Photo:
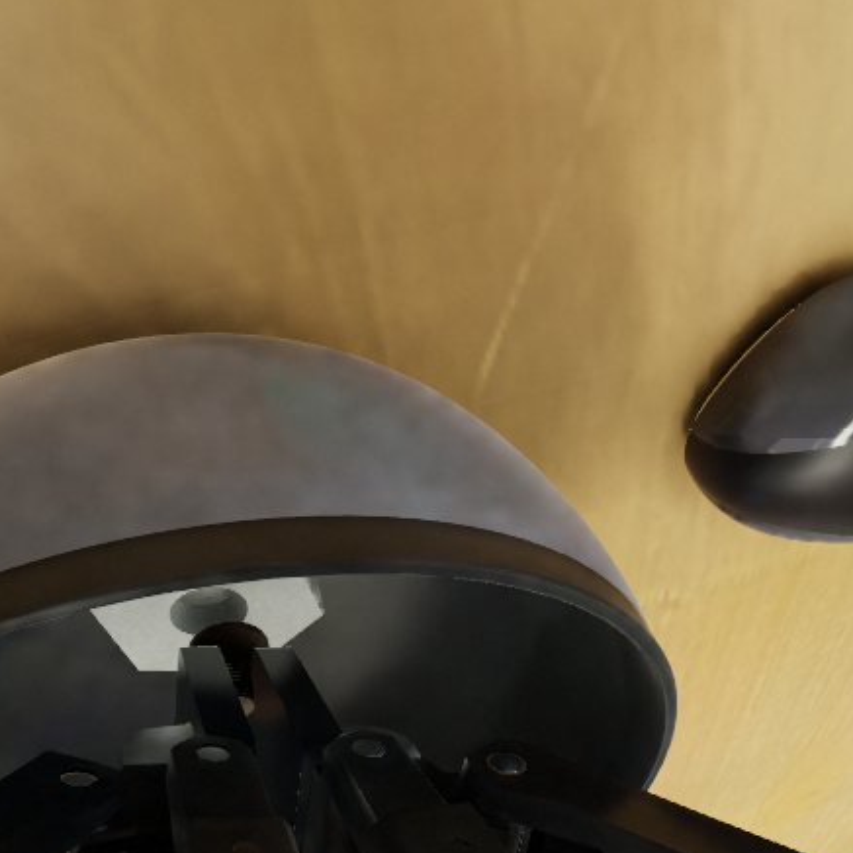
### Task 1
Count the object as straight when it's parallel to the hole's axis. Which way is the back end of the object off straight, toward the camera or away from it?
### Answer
Toward the camera, by 3.9°.

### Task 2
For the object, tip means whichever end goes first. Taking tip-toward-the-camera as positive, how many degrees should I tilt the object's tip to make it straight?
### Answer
3.9 degrees

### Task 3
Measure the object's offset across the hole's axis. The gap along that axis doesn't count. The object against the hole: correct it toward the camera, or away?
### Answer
away

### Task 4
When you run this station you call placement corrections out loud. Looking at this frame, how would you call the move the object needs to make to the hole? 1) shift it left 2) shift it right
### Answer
1
